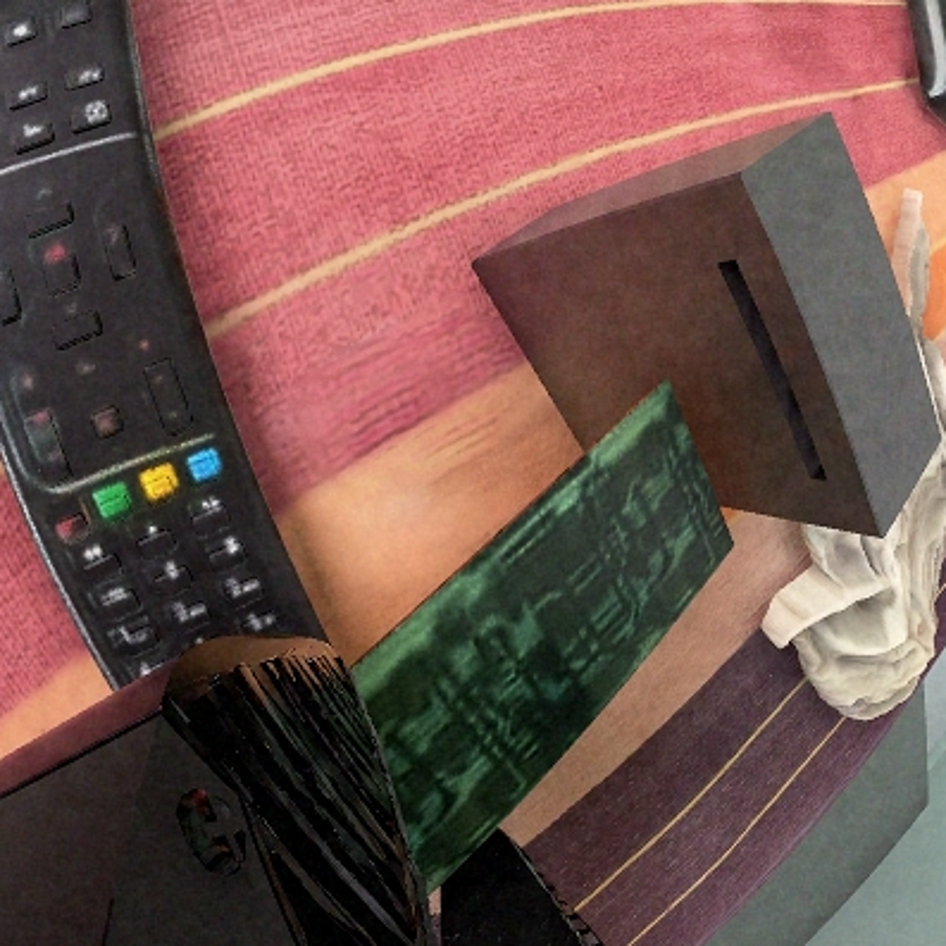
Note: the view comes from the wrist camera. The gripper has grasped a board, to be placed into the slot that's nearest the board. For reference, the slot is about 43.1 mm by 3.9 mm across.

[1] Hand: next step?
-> Swing the board's back end 8° away from the camera, pivoting on its leading end. Shift the board 28.4 mm toward the camera. Then guide it straight in.

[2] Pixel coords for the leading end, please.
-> [702, 467]

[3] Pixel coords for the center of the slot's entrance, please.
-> [778, 379]

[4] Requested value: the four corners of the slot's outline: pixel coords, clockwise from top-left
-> [716, 262], [735, 259], [828, 481], [810, 478]

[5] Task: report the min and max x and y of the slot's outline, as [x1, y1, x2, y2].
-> [716, 259, 828, 481]

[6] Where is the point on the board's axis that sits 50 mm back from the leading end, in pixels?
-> [531, 656]

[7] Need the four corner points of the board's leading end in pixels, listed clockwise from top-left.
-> [662, 377], [668, 377], [735, 545], [731, 544]

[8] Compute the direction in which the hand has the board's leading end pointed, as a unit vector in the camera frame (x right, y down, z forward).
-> [0.63, -0.55, 0.54]

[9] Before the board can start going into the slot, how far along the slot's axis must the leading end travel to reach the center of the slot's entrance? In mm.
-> 5.4 mm

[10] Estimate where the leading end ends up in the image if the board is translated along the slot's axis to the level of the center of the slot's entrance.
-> [718, 450]
